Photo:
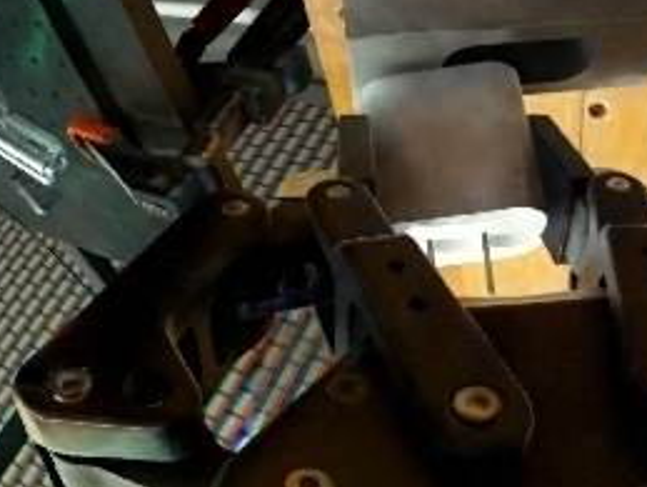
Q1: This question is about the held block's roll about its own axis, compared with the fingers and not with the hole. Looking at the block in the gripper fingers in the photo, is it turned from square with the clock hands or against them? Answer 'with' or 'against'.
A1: against
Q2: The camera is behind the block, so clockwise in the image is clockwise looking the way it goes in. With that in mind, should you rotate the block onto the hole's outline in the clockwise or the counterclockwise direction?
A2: Rotate it in the clockwise direction.
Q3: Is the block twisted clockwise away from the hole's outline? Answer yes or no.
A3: No
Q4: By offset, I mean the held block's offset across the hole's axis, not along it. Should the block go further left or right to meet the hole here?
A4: right
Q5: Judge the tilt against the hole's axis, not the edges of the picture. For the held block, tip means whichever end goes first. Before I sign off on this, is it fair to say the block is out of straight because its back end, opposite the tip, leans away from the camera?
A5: No
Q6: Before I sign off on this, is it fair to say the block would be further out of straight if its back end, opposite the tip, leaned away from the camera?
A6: No
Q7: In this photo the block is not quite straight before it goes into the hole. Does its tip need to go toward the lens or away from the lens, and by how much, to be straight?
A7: Toward the lens, 15°
